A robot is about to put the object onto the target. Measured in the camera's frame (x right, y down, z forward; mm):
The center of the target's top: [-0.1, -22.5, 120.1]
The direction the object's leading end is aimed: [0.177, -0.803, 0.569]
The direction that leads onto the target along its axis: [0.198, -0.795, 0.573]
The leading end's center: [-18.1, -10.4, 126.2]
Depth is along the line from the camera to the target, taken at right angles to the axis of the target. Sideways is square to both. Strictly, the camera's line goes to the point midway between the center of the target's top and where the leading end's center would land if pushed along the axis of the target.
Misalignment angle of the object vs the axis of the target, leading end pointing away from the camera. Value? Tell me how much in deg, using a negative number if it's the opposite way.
0

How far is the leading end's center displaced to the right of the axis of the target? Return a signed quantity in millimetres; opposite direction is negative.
-12.5

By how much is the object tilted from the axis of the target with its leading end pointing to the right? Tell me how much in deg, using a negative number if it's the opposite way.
-1

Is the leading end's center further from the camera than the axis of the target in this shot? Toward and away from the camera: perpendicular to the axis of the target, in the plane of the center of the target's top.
Yes
